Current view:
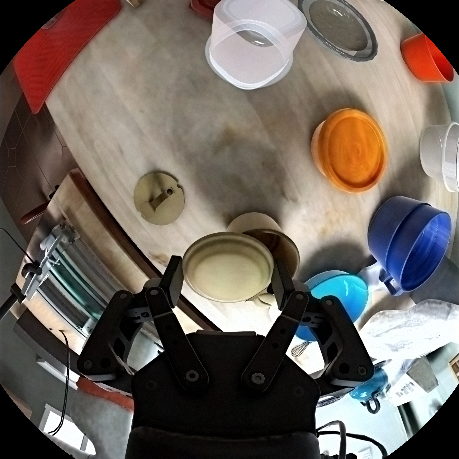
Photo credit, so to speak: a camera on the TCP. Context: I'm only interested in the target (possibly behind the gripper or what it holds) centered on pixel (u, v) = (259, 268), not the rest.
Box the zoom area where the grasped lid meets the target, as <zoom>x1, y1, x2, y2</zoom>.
<zoom>90, 170, 320, 400</zoom>
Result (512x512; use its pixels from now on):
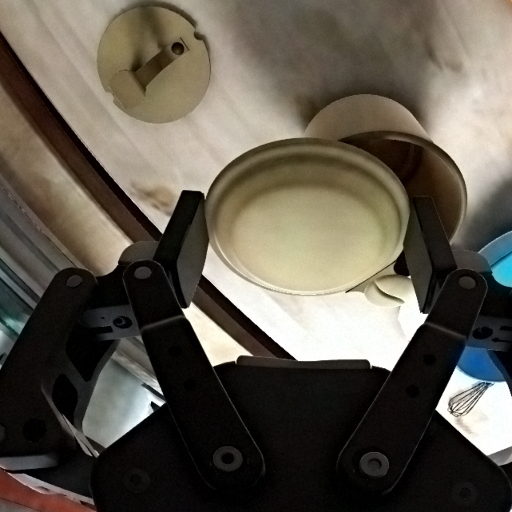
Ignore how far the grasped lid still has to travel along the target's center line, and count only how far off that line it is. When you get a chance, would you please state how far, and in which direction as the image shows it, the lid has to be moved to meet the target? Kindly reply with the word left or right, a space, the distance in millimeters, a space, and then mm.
right 26 mm
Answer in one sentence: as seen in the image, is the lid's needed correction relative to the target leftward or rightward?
Its needed correction is rightward.
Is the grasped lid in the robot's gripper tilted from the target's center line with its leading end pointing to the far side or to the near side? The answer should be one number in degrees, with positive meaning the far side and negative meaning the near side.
-4
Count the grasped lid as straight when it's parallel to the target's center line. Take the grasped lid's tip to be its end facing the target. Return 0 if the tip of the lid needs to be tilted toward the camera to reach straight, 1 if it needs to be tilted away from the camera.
1
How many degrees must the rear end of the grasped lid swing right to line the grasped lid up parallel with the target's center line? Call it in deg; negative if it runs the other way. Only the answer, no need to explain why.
1
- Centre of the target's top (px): (377, 219)
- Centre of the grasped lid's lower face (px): (307, 227)
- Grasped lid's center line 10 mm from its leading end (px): (306, 246)
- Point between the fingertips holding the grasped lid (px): (307, 200)
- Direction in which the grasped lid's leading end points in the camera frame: [0.00, -0.50, 0.87]
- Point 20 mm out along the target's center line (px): (384, 255)
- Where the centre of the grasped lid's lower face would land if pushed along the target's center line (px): (307, 221)
